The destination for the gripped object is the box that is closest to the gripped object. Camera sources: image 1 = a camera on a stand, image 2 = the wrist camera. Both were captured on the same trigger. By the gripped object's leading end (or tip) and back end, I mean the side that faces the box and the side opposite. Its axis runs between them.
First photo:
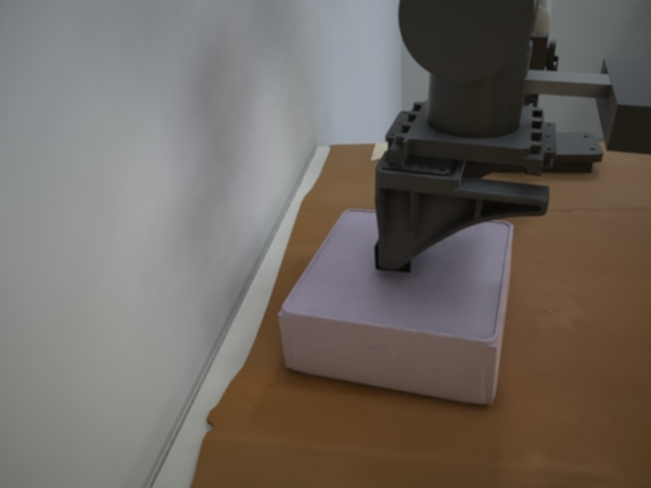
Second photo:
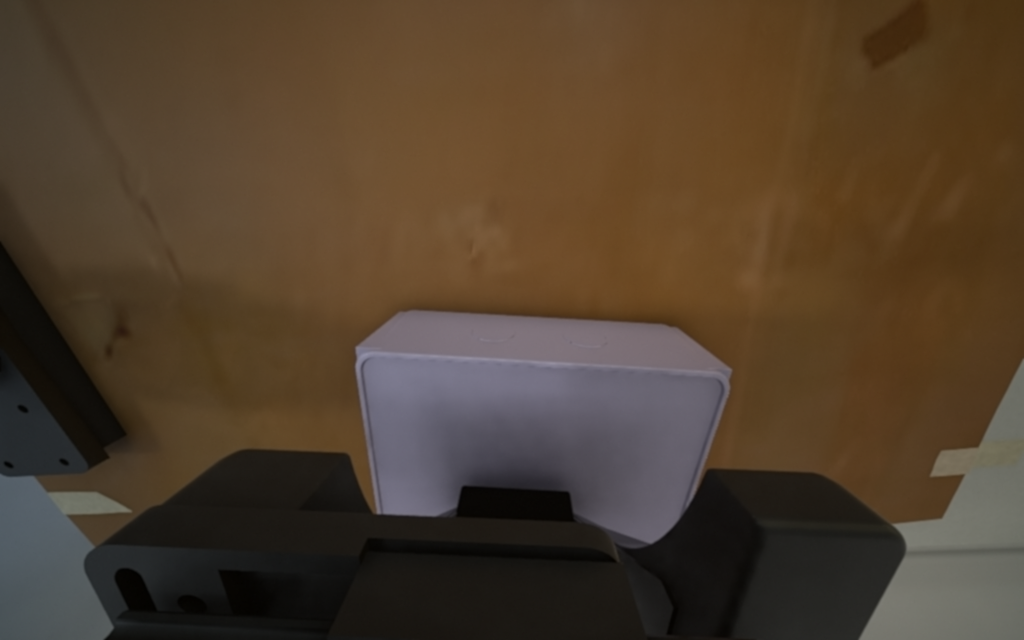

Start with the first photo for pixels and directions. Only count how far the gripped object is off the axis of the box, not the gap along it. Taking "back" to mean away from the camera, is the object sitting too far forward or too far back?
too far back

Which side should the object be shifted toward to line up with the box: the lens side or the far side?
the lens side

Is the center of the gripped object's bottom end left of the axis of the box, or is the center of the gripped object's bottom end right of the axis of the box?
Left

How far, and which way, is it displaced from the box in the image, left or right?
4.7 mm left

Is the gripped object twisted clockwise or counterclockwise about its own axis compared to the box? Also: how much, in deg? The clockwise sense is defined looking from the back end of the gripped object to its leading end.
1° counterclockwise

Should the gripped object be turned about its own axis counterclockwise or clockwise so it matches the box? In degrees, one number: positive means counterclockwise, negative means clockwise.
-1

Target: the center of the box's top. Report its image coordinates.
[406, 263]

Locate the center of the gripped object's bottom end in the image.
[399, 253]

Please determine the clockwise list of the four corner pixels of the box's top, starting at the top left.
[347, 210], [510, 224], [493, 342], [281, 311]

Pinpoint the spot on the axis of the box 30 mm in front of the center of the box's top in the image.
[406, 227]

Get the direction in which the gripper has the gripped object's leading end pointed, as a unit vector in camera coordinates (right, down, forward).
[0.09, 0.86, 0.50]

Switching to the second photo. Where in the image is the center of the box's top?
[529, 490]

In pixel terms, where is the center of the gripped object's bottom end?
[514, 506]

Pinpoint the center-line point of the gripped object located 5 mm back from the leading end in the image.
[514, 516]

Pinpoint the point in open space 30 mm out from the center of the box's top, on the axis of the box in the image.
[531, 559]

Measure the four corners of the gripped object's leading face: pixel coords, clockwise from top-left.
[461, 483], [570, 489], [565, 528], [462, 522]

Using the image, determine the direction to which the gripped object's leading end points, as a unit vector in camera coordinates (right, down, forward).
[0.04, -0.35, 0.94]

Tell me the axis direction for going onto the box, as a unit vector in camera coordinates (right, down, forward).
[0.04, -0.34, 0.94]

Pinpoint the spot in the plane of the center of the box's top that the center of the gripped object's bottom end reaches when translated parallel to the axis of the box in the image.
[514, 499]

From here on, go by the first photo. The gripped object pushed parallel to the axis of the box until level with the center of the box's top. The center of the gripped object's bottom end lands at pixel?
[399, 257]
